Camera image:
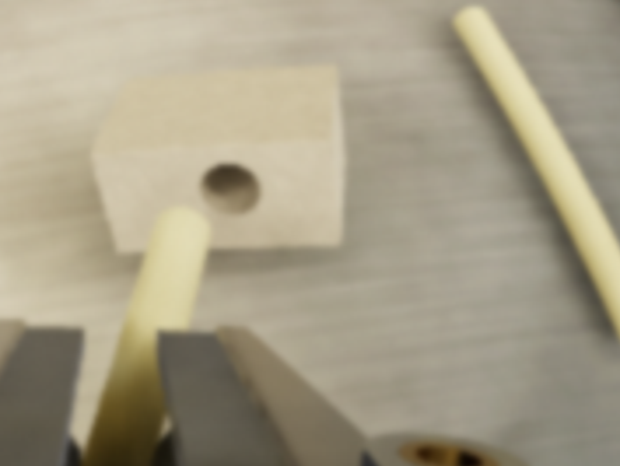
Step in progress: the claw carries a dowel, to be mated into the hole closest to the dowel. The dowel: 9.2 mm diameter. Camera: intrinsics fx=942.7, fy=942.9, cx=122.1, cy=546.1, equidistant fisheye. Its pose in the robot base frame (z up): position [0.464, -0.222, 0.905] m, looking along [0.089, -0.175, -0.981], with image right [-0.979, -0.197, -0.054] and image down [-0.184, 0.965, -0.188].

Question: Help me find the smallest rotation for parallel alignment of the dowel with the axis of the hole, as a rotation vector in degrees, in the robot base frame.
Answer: [4, 0, 0]
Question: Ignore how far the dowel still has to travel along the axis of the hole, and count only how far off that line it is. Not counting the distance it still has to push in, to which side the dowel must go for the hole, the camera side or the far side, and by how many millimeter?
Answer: To the far side, 4 mm.
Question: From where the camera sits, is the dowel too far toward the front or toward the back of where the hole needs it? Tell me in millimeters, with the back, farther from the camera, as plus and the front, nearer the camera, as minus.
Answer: -4 mm
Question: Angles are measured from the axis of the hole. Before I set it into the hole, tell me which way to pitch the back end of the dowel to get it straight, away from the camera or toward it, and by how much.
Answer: Toward the camera by 4°
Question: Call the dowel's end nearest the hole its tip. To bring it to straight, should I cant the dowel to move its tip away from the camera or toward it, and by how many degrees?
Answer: Tip away from the camera, 4°
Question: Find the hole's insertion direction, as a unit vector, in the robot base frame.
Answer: [0.00, -0.91, -0.42]
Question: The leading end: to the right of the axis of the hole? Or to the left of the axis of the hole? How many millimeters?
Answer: Left, 6 mm
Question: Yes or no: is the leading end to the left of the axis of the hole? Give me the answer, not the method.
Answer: Yes
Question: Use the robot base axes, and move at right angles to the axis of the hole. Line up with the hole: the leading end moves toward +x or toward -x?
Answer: -x
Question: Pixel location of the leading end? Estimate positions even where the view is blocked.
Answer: (183, 228)
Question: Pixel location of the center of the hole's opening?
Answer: (230, 189)
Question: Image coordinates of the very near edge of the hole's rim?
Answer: (237, 164)
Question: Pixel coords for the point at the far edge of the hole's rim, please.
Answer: (224, 213)
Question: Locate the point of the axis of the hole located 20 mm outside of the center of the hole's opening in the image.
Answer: (216, 251)
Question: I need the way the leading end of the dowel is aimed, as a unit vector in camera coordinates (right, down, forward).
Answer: [0.21, -0.83, 0.52]
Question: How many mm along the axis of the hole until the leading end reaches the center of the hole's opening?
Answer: 21 mm
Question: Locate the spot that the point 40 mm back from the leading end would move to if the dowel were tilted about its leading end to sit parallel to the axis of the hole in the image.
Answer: (136, 395)
